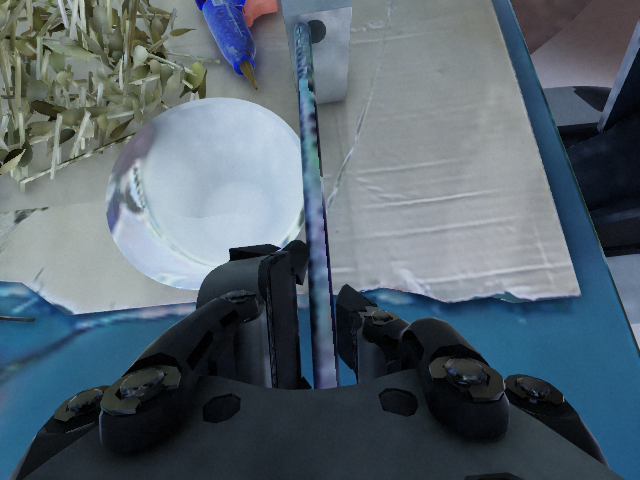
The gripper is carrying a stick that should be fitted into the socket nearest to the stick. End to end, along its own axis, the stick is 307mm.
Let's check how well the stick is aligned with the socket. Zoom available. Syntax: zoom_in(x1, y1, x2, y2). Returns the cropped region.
zoom_in(240, 0, 340, 100)
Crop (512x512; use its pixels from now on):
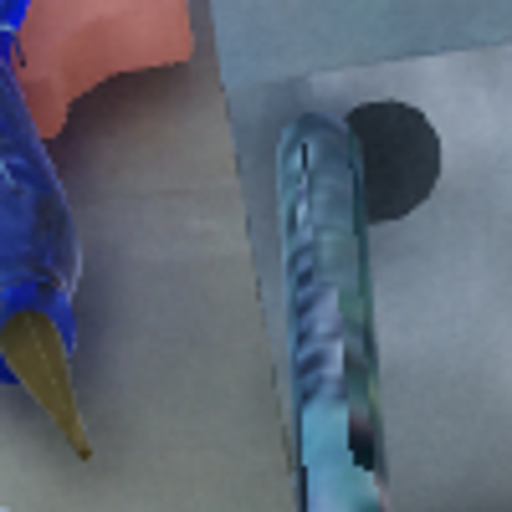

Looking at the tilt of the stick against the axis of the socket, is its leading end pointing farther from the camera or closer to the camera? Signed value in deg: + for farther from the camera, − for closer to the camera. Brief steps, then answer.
If it were straight, the stick would be seen about 38° from end-on
It's seen about 36° from end-on
Its rear end leans 38 - 36 = 2° closer to the camera, so its leading end points farther from the camera
So: 2

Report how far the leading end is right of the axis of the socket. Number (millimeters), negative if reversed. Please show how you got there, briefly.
Leading end at [319, 156], socket at [380, 164]
Gap along the axis ≈ 0.7 mm
Pushed straight in, it lands at [318, 152]
Its miss has a component of 59.8 px left
Scale that way ≈ 8.31 px/mm
Offset = 59.8 / 8.31 = 7.2 mm
So: -7.2

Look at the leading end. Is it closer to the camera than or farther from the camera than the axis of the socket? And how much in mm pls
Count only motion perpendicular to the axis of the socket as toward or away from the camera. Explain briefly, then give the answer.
Leading end at [319, 156], socket at [380, 164]
Gap along the axis ≈ 0.7 mm
Pushed straight in, it lands at [318, 152]
Its miss has a component of 25.7 px closer to the camera
Scale that way ≈ 8.19 px/mm
Offset = 25.7 / 8.19 = 3.1 mm
So: Closer, 3.1 mm

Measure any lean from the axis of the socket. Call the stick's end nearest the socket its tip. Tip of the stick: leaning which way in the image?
Right

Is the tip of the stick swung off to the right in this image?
Yes.

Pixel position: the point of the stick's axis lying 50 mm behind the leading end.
[342, 493]

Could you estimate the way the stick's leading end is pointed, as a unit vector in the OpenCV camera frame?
[-0.07, -0.96, 0.28]

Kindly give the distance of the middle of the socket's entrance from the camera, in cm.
21.2 cm
